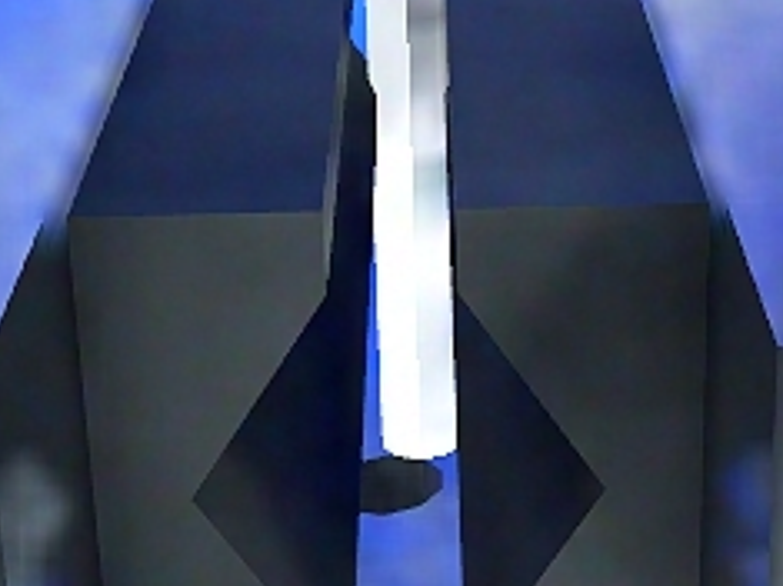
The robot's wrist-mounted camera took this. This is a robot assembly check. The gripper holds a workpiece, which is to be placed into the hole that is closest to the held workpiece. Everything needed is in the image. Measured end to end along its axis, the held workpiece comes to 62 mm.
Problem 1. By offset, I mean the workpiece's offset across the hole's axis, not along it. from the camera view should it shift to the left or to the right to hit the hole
to the left
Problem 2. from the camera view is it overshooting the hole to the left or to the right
to the right
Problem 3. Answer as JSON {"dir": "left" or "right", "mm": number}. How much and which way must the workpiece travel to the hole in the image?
{"dir": "left", "mm": 2.5}
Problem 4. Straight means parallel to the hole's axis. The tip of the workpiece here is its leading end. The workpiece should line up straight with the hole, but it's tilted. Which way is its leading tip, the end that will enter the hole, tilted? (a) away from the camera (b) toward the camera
b
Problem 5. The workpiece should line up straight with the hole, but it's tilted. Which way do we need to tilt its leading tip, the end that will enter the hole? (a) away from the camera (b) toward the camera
a
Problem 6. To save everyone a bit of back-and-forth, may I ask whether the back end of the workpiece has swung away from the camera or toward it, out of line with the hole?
Away
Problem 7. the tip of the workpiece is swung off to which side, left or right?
left
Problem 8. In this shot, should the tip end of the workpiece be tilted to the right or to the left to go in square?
It should be tilted to the right.
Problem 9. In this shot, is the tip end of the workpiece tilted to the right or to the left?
It's tilted to the left.
